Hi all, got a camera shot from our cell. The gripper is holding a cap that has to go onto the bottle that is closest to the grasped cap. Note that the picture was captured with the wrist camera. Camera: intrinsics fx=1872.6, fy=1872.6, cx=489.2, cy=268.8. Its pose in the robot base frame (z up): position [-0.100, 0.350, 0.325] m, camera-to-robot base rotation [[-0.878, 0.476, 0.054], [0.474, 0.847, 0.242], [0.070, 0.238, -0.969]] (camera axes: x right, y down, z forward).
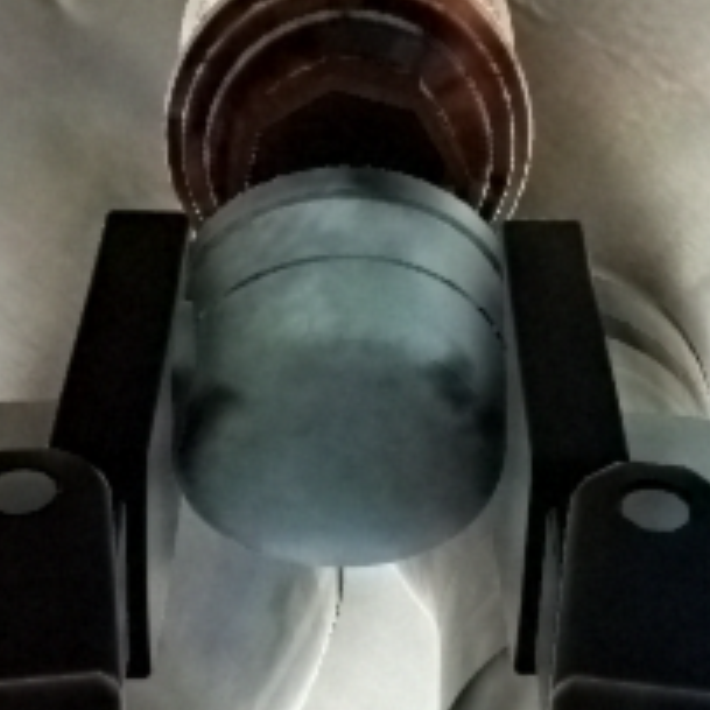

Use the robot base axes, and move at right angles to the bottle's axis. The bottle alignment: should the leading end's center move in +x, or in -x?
-x
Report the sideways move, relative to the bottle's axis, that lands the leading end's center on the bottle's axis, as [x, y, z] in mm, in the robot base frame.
[-2.3, -3.8, 0.0]
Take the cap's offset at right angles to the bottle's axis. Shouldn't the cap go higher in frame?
Yes
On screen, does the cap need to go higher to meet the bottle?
Yes
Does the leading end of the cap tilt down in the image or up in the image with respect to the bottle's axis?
Up
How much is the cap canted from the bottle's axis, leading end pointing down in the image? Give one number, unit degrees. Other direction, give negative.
-28.3
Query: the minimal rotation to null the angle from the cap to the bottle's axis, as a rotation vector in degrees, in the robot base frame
[24, -15, 0]
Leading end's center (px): (345, 293)
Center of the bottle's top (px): (348, 197)
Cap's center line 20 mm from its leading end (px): (341, 462)
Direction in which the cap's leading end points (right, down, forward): [-0.04, -0.67, 0.74]
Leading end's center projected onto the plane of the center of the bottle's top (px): (346, 241)
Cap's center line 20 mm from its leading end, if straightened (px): (344, 357)
